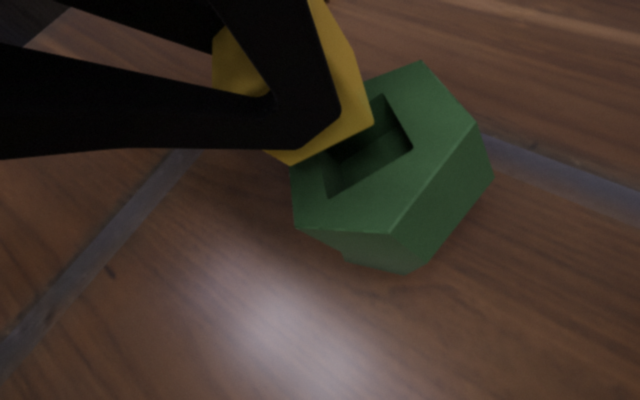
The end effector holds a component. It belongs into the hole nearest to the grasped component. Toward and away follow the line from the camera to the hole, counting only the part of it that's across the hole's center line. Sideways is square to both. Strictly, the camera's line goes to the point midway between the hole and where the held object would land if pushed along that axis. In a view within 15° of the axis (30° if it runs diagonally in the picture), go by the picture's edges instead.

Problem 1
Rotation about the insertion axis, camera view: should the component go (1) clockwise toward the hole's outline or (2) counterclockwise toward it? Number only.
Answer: 2
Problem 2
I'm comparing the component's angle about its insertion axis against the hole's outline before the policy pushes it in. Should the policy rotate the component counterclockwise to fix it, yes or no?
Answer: Yes.
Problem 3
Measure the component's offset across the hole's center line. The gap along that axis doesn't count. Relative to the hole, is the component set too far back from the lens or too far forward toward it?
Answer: Too far back from the lens, 4.1 mm.
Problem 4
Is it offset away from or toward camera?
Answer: Away
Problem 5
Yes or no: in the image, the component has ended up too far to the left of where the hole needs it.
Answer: Yes
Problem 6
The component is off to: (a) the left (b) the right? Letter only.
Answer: a
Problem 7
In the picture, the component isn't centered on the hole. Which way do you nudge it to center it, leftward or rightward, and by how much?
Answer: Rightward, 0.6 mm
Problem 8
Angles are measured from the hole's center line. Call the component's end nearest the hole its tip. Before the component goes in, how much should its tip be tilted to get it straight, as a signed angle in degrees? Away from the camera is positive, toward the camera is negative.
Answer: -12.8°
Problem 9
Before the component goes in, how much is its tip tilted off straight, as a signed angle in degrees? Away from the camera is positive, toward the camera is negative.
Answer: +12.8°
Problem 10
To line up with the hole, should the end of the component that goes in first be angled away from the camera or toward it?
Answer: toward
